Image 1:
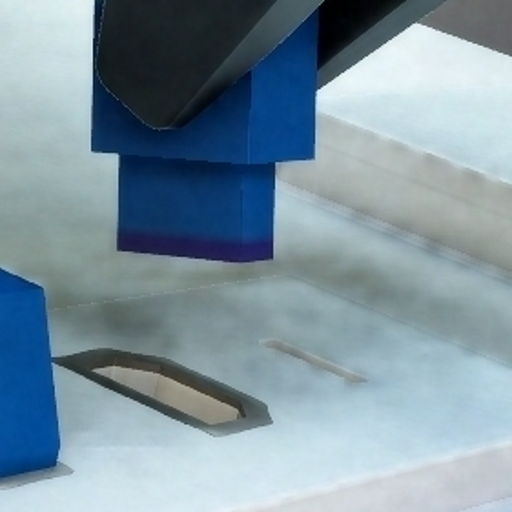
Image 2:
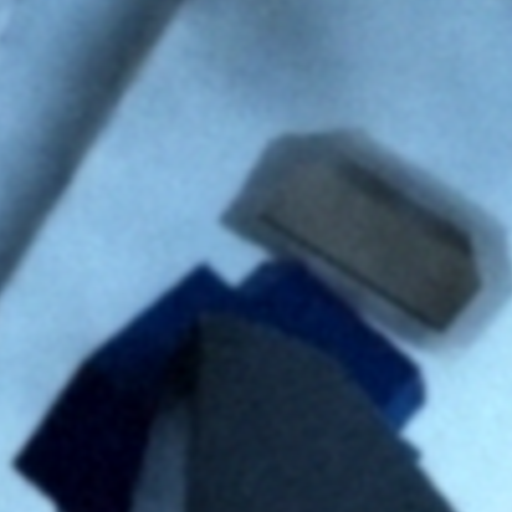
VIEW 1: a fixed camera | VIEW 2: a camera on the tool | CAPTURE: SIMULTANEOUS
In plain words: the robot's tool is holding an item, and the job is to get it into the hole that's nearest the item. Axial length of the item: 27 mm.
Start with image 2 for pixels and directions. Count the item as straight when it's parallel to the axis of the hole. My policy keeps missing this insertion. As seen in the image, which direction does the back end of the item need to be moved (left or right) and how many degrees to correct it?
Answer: Right, 13.8 degrees

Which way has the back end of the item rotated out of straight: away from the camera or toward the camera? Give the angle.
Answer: Toward the camera, 4.2°

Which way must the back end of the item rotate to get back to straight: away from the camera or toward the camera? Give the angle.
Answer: Away from the camera, 4.2°

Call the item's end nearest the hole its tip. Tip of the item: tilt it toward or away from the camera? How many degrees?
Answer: Toward, 4.2°
